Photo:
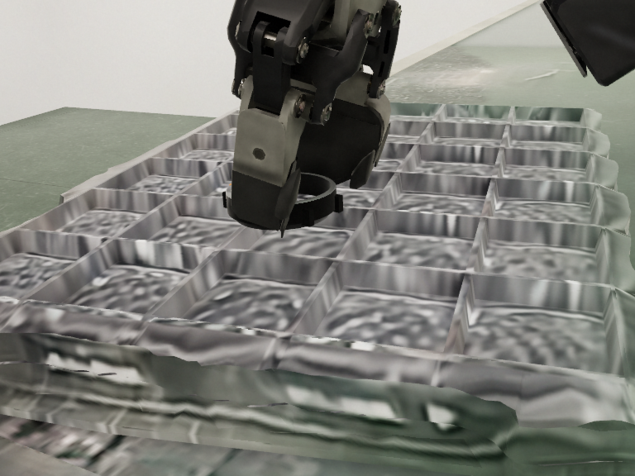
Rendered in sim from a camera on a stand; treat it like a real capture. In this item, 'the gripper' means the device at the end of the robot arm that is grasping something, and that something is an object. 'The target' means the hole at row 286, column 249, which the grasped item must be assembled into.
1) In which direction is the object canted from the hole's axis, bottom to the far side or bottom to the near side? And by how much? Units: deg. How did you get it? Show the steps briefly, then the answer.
If it were straight, the object would be seen about 70° from end-on
It's seen about 71° from end-on
Its top leans 71 - 70 = 1° to the far side, so its bottom points to the near side
=> 1 degree to the near side
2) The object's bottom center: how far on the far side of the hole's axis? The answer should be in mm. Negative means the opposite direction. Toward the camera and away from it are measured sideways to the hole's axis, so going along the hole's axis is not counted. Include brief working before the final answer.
Bottom at (282, 213), hole at (249, 286)
Gap along the axis ≈ 24.7 mm
Pushed straight in, it lands at (285, 265)
Its miss has a component of 17.8 px to the far side
Scale that way ≈ 0.97 px/mm
Offset = 17.8 / 0.97 = 18.4 mm
=> 18.4
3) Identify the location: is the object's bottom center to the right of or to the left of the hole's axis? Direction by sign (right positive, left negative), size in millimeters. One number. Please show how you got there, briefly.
Bottom at (282, 213), hole at (249, 286)
Gap along the axis ≈ 24.7 mm
Pushed straight in, it lands at (285, 265)
Its miss has a component of 37.3 px right
Scale that way ≈ 2.32 px/mm
Offset = 37.3 / 2.32 = 16.1 mm
=> 16.1
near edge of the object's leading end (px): (285, 231)
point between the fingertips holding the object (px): (283, 203)
